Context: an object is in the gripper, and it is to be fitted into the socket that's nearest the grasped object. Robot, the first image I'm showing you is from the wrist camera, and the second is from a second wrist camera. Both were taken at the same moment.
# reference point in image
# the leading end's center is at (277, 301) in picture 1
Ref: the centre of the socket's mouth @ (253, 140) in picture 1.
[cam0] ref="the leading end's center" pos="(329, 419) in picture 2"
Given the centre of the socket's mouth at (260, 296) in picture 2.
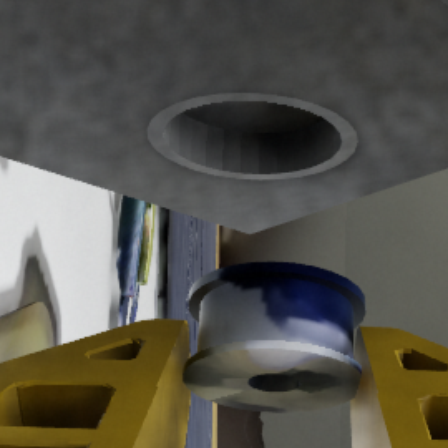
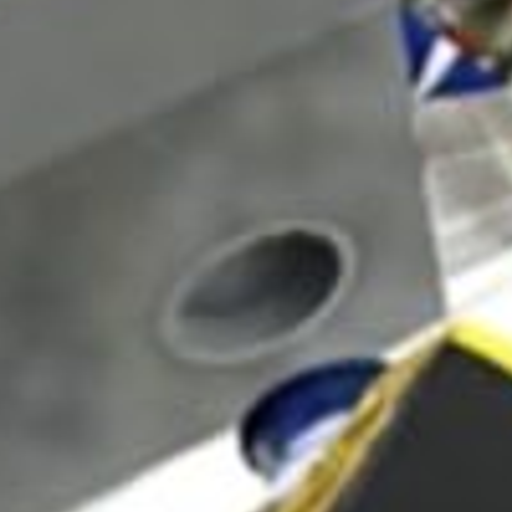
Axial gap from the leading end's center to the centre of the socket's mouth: 23.5 mm
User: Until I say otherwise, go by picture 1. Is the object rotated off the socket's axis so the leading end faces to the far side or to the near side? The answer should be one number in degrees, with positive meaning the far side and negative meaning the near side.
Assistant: +10
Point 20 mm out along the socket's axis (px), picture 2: (327, 416)
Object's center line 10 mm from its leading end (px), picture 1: (274, 376)
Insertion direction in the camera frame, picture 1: [0.01, -0.97, 0.22]
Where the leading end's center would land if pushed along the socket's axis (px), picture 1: (281, 126)
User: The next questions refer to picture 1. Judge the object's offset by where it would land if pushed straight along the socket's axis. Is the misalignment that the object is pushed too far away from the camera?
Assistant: No
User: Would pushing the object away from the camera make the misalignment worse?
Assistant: No
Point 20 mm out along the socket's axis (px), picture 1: (248, 284)
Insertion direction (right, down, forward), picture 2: [-0.44, -0.60, 0.67]
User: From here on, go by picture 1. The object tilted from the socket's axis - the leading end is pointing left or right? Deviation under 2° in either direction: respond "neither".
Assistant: neither
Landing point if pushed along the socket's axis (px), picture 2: (247, 273)
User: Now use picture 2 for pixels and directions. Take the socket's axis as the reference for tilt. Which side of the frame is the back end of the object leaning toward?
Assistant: Left
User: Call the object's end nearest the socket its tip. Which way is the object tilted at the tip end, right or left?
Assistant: Right
